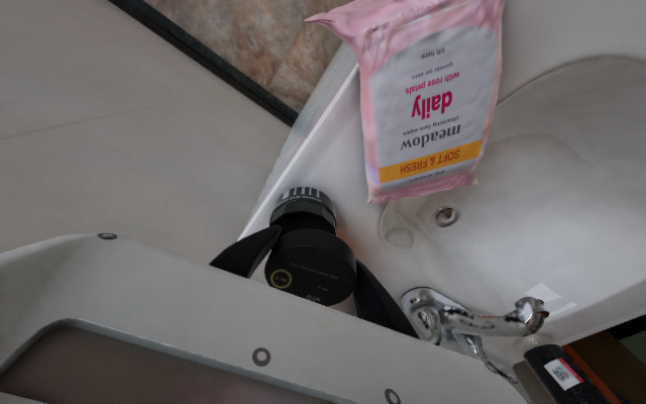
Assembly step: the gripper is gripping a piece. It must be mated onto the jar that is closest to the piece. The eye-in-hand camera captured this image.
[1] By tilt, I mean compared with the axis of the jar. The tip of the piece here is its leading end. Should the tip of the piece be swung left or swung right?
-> It should be swung left.

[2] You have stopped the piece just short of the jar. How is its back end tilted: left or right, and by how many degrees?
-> Left, 7°

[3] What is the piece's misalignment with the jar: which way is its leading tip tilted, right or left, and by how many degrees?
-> Right, 7 degrees

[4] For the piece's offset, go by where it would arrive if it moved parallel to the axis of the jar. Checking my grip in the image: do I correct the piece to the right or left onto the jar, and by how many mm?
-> Left, 11.2 mm

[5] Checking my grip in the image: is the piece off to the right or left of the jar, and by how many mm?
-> Right, 11.2 mm

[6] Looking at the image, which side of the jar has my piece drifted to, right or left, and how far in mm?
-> Right, 11.2 mm

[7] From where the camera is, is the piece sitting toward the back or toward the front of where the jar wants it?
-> back

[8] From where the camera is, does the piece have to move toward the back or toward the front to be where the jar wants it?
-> front

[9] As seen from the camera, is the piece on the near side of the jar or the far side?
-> far
